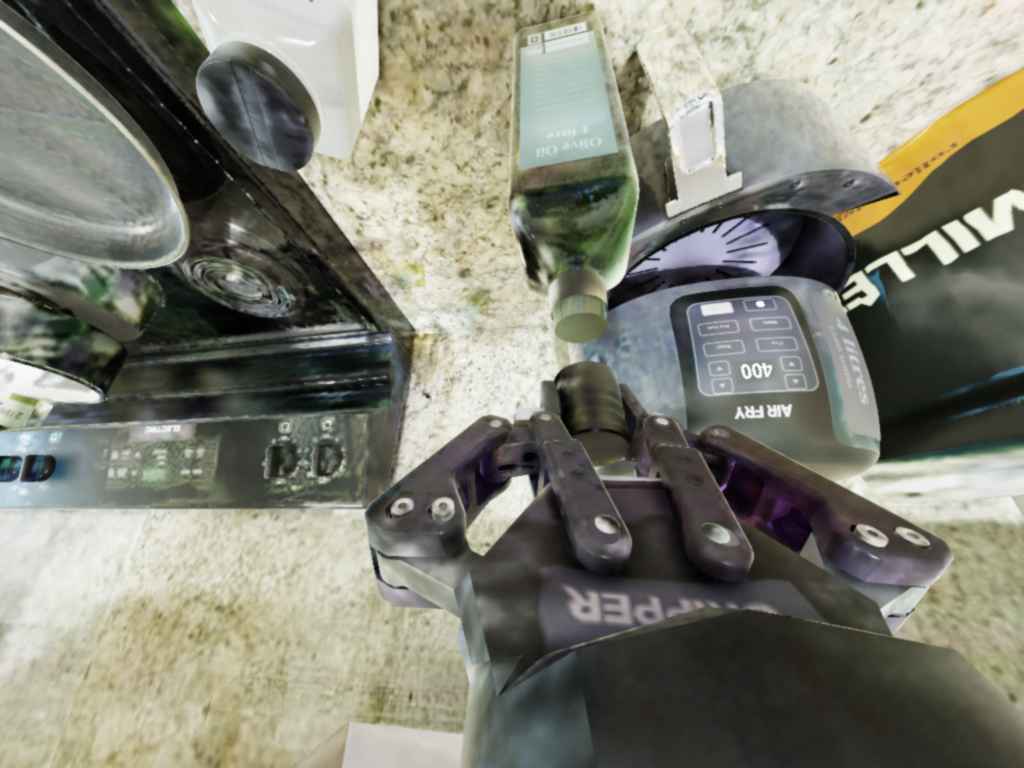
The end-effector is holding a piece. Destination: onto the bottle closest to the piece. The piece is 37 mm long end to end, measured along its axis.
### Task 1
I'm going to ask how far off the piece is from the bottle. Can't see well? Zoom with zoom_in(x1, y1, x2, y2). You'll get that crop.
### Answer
zoom_in(490, 230, 750, 490)
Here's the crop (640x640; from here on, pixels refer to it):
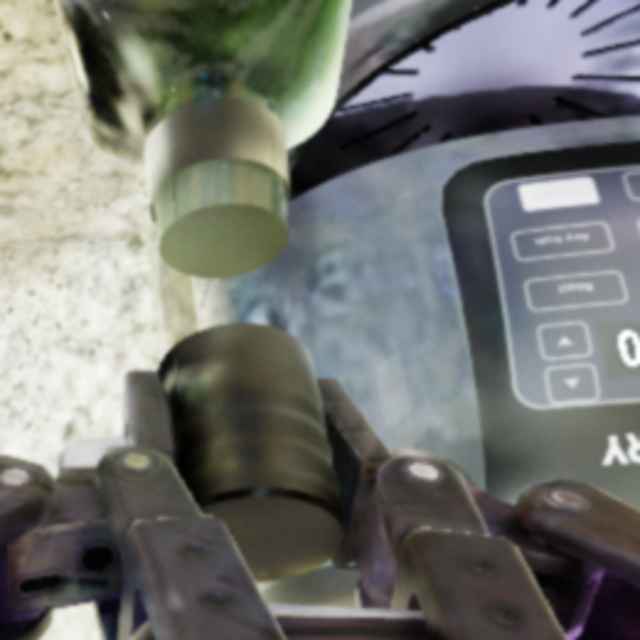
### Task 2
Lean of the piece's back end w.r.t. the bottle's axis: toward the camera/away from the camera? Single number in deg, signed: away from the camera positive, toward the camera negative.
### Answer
-15
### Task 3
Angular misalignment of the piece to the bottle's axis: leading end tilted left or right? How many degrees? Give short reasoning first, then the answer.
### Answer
Leading end at (233, 377)
30 mm back along its center line: (249, 506)
If it were straight, that would be at (246, 524)
The difference has a component of 4.6 px right
At about 5.71 px/mm, that's 4.6 / 5.71 = 0.8 mm
Its back end leans asin(0.8 / 30) = 2° that way, so its leading end points left
Answer: Left, 2°
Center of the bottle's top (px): (222, 243)
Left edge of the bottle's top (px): (158, 251)
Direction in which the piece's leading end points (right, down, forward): [0.05, -0.75, 0.66]
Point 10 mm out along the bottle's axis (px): (226, 282)
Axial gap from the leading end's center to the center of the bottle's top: 31.8 mm
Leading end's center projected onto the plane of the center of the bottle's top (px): (221, 245)
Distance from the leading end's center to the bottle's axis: 0.7 mm
